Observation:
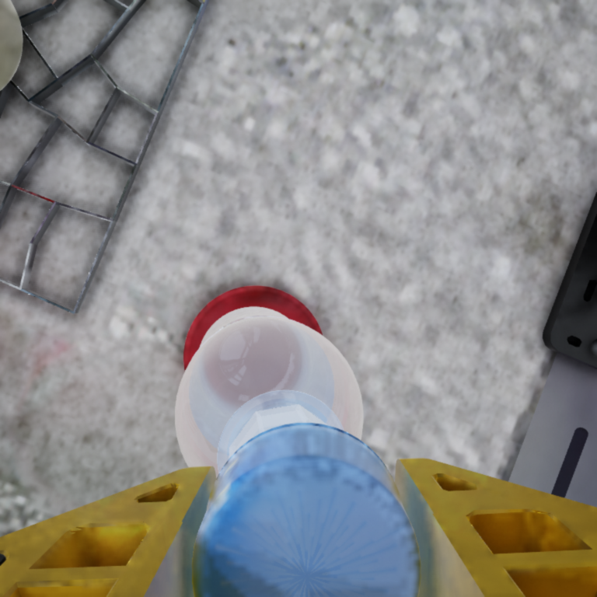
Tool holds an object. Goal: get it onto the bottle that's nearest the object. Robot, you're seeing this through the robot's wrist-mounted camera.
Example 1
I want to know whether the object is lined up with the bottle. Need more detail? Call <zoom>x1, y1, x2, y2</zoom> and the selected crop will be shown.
<zoom>80, 267, 410, 597</zoom>
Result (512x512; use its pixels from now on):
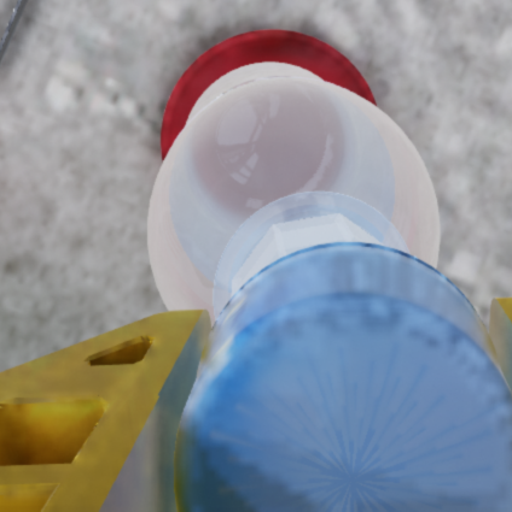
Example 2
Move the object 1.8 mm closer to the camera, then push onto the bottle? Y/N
No. That move goes the wrong way. Tilt the object's rear end 7° right and 3° farther from the camera, pivoting on its leading end. Move the object 1.8 mm farther from the camera. Then guide it straight on.
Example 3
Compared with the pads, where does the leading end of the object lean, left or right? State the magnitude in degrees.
0°
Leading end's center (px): [348, 388]
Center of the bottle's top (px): [329, 336]
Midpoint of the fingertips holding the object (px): [346, 338]
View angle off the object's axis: 22°
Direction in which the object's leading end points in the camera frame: [0.00, 0.01, 1.00]
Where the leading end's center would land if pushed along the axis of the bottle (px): [327, 322]
